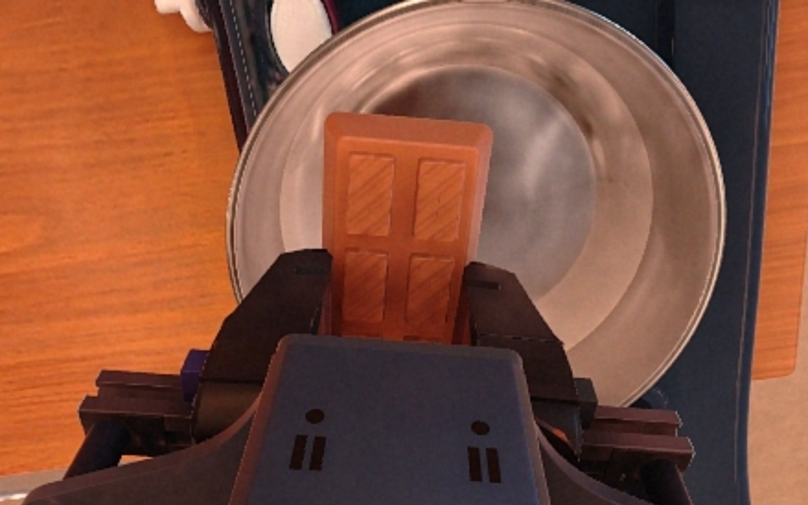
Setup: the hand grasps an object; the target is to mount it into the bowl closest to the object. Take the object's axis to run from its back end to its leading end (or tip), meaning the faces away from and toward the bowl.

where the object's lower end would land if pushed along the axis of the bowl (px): (398, 256)
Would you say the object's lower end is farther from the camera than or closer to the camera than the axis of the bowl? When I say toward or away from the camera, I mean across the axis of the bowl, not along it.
closer
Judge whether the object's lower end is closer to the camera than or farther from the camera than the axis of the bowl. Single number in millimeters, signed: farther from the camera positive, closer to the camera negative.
-2
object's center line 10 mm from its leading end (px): (396, 285)
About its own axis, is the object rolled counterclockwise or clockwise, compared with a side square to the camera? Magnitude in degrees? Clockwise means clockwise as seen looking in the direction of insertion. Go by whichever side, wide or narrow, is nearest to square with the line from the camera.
clockwise, 1°
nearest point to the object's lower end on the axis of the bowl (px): (475, 267)
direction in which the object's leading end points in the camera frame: [0.01, -0.48, 0.88]
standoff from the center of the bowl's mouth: 6 mm
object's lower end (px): (398, 264)
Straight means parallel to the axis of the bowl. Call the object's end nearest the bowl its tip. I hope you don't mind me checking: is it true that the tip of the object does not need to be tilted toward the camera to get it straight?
Yes
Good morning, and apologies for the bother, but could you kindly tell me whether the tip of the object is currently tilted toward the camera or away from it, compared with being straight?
Toward
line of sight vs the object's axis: 26°
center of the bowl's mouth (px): (473, 259)
